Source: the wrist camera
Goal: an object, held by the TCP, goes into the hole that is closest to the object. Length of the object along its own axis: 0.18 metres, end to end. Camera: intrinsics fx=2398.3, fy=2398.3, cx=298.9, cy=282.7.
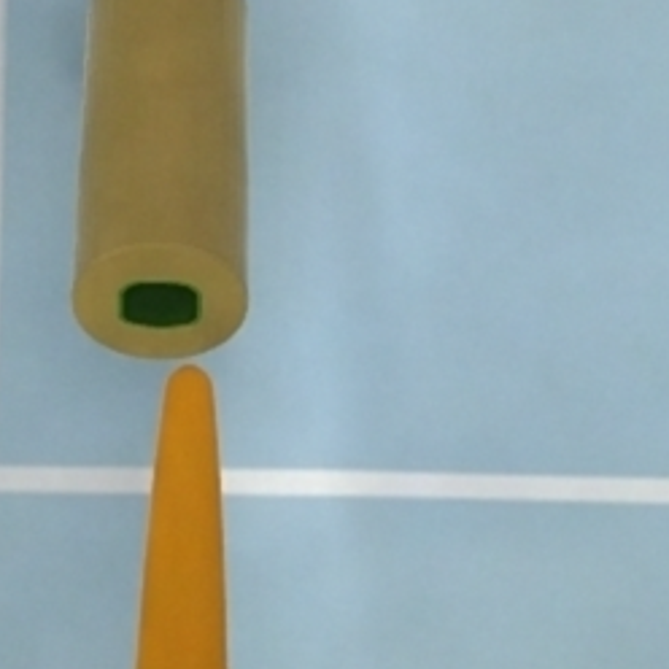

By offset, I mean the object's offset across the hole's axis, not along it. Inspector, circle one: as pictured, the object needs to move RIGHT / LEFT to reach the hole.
Left

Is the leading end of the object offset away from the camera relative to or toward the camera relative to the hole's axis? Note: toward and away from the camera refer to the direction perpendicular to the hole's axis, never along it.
Toward

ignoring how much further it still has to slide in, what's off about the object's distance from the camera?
it's too close

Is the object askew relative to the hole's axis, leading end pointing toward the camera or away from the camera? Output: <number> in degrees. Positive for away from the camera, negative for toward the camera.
-1
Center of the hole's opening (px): (159, 305)
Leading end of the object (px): (189, 368)
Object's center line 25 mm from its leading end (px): (182, 614)
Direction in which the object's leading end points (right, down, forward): [-0.01, -0.77, 0.63]
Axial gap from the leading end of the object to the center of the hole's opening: 8.7 mm
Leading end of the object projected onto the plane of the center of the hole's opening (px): (191, 291)
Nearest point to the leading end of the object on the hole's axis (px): (157, 382)
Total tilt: 1°
